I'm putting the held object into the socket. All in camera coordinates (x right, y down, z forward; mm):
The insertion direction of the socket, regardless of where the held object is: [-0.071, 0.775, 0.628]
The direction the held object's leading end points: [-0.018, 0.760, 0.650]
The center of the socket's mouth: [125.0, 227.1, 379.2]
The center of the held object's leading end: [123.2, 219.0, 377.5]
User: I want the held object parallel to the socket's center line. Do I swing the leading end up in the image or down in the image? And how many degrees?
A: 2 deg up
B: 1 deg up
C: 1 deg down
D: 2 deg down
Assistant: D

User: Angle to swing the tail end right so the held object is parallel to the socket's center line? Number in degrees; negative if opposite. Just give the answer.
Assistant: 3

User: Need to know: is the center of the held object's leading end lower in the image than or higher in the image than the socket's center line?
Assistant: Higher

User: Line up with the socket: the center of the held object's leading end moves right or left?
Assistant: Right
